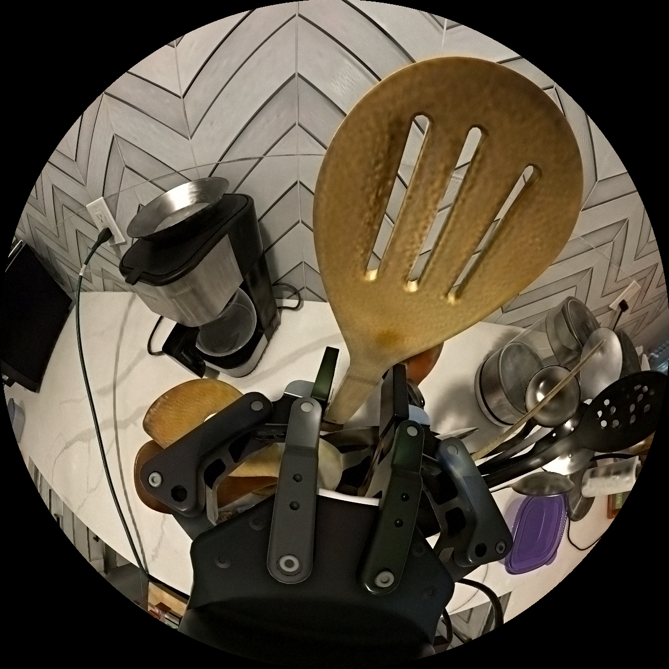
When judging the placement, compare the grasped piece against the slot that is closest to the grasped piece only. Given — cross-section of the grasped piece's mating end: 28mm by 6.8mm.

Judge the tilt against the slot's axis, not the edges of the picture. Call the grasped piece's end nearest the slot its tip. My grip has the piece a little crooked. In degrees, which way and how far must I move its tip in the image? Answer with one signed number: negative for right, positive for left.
-3°
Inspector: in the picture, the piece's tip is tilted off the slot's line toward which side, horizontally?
Left
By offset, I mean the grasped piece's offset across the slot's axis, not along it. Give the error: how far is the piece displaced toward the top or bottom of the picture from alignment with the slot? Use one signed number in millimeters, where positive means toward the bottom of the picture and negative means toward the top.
+6.6 mm
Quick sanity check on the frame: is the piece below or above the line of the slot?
Below
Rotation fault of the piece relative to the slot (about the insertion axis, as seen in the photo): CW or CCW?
CW
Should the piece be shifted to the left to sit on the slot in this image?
Yes
